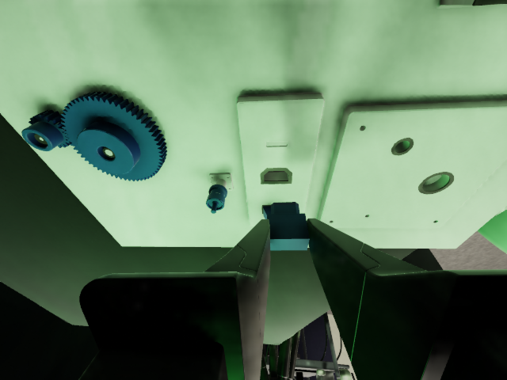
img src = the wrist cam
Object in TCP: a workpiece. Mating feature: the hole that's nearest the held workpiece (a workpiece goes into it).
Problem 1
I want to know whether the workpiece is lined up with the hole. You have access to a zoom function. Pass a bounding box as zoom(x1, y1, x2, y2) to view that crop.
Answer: zoom(230, 150, 350, 270)
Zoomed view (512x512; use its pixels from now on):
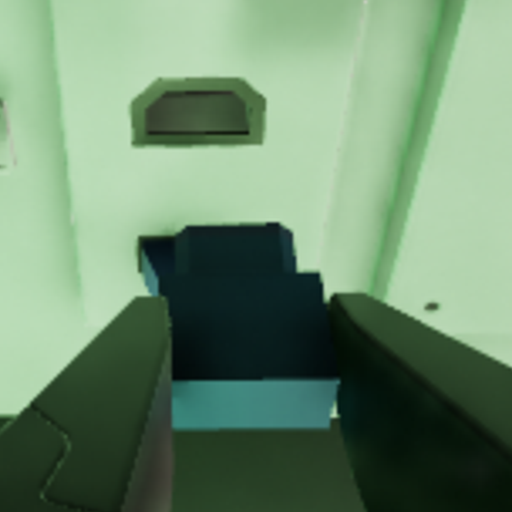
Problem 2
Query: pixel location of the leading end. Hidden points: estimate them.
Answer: [233, 241]
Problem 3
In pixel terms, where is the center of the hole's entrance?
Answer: [198, 113]
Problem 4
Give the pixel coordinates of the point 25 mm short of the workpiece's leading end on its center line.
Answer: [247, 397]
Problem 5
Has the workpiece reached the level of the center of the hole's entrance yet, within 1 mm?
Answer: no
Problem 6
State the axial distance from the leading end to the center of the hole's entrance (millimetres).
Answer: 33.2 mm
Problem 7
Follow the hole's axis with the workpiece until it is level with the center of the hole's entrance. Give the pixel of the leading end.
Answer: [218, 99]
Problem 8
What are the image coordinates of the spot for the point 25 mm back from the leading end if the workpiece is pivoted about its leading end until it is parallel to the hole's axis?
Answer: [248, 391]
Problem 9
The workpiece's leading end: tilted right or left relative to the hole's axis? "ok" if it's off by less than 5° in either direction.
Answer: ok
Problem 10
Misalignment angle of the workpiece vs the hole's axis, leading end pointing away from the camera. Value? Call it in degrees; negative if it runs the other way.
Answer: -3
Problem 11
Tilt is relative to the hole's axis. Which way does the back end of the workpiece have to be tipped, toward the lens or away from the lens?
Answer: Toward the lens
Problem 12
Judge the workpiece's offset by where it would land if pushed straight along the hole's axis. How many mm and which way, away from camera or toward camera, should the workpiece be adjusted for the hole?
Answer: 2.6 mm away from the camera.
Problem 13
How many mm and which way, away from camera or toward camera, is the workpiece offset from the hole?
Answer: 2.6 mm toward the camera.
